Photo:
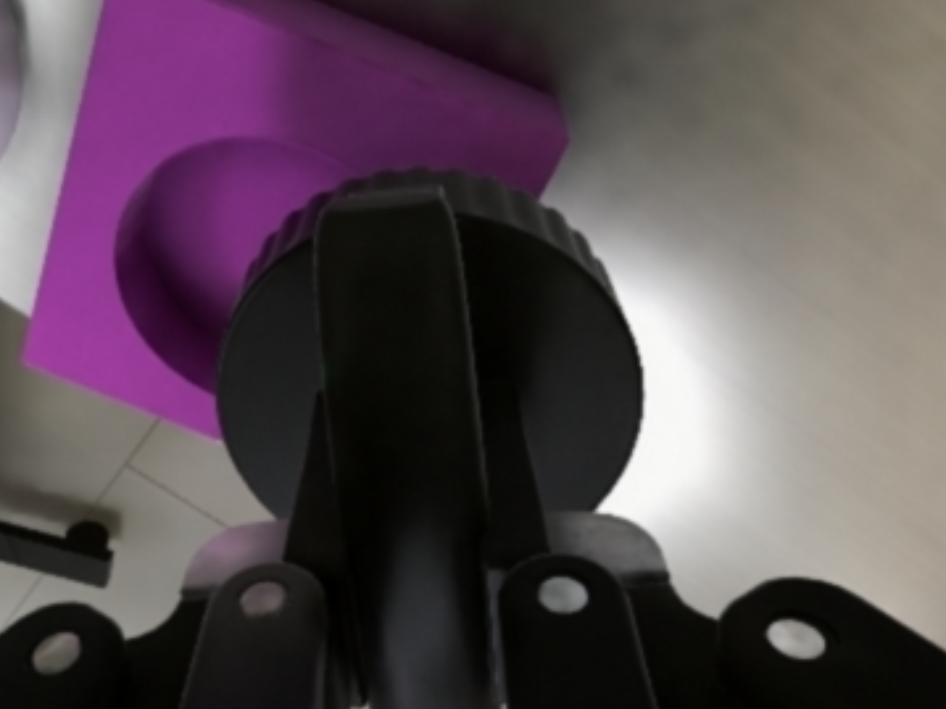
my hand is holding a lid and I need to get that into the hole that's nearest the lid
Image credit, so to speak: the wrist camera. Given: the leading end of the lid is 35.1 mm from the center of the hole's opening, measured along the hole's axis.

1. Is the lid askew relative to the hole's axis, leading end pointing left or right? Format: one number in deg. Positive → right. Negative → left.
-3
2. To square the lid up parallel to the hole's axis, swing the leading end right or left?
Right
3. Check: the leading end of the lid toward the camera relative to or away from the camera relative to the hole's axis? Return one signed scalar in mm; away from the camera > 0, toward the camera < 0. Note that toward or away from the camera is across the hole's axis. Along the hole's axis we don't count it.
-18.1
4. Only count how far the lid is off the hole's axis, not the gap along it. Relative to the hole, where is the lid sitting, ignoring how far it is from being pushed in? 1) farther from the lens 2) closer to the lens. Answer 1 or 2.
2
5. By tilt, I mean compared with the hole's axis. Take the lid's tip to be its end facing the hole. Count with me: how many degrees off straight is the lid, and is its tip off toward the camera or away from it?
4 degrees, away from the camera.
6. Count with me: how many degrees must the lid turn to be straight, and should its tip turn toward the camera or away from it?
4 degrees, toward the camera.
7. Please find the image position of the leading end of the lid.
x=422, y=346
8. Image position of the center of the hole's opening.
x=261, y=282
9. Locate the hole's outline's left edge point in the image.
x=115, y=235
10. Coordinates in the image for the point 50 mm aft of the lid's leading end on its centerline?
x=423, y=533
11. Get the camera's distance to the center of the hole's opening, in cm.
19.9 cm
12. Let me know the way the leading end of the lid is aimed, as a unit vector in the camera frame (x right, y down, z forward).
[0.09, -0.38, 0.92]
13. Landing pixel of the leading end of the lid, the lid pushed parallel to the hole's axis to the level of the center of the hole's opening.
x=433, y=261
